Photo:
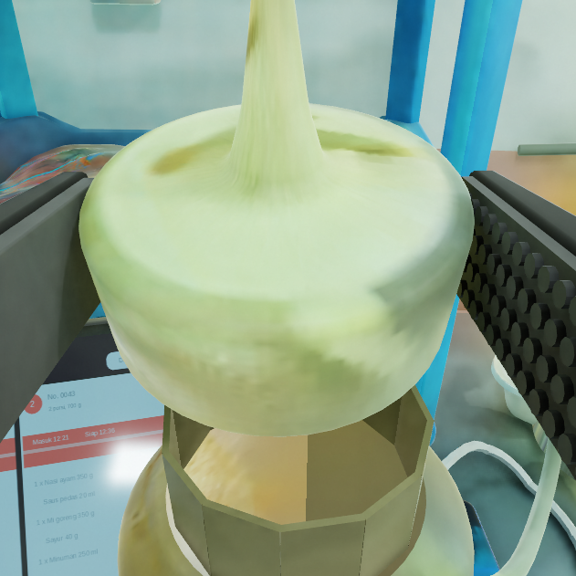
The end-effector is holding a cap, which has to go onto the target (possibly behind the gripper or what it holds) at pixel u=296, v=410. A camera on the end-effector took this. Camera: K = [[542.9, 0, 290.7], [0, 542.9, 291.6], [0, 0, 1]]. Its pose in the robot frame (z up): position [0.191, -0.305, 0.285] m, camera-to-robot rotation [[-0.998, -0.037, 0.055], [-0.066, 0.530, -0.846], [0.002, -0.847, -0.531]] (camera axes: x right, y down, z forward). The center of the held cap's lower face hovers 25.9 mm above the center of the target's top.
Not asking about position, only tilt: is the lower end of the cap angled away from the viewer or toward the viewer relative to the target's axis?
Away
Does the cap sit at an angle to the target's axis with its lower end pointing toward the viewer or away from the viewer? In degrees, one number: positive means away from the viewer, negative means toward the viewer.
13
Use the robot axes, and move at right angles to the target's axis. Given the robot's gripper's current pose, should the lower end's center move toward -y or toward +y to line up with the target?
+y
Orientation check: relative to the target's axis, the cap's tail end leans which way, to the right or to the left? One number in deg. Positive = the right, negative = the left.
0
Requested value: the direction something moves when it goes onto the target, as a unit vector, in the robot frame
[0.00, 0.00, -1.00]
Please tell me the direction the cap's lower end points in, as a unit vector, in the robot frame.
[0.01, -0.22, -0.98]
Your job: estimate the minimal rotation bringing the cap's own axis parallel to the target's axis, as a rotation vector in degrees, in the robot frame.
[13, 1, 0]
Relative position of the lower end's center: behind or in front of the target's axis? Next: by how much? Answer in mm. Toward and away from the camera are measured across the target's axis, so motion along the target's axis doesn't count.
Behind, 5.6 mm
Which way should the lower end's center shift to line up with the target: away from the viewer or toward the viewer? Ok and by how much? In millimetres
Toward, 5.6 mm
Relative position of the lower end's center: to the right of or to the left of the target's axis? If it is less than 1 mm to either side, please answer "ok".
Left
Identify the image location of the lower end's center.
(279, 295)
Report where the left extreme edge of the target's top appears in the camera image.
(161, 411)
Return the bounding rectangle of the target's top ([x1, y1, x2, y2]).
[161, 331, 432, 532]
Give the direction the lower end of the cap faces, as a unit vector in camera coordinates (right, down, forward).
[0.00, 0.71, 0.70]
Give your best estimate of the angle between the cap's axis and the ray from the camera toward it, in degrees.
45 deg
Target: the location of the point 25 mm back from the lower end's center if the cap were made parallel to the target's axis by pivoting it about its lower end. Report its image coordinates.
(278, 174)
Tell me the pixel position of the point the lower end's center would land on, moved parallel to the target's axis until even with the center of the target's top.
(280, 392)
